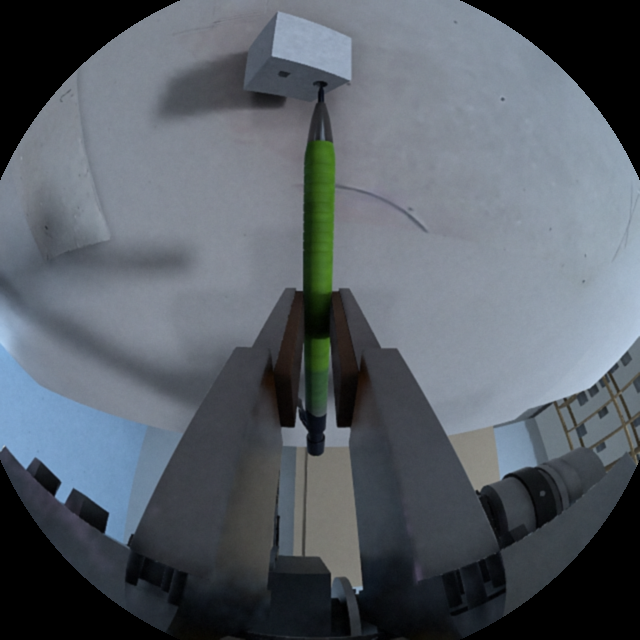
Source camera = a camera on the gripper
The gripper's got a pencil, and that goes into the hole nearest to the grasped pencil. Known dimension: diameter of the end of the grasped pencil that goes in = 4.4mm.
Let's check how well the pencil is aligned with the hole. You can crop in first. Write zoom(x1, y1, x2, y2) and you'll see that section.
zoom(270, 60, 370, 160)
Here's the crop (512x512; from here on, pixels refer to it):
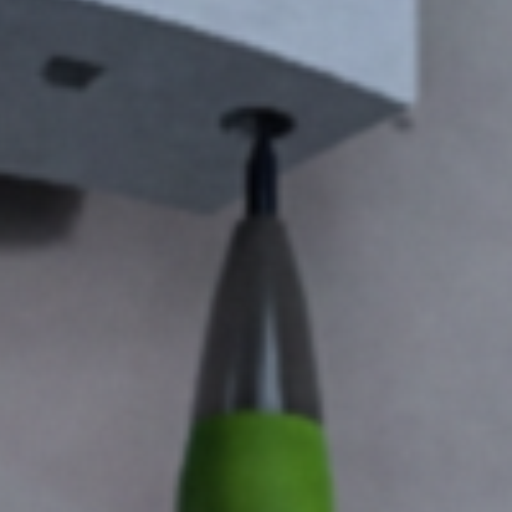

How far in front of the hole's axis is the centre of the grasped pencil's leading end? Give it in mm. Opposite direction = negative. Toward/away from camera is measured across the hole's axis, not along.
+4.0

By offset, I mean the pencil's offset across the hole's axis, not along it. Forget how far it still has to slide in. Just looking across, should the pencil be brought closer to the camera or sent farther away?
farther away
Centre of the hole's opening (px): [257, 123]
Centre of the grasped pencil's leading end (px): [263, 128]
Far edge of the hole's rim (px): [256, 140]
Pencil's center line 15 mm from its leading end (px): [257, 318]
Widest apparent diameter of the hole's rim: 77 px
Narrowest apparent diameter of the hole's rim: 33 px
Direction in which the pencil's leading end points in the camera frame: [0.02, -0.91, -0.41]

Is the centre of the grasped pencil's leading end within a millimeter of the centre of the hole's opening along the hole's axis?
No
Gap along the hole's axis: 2.8 mm
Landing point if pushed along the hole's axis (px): [264, 96]
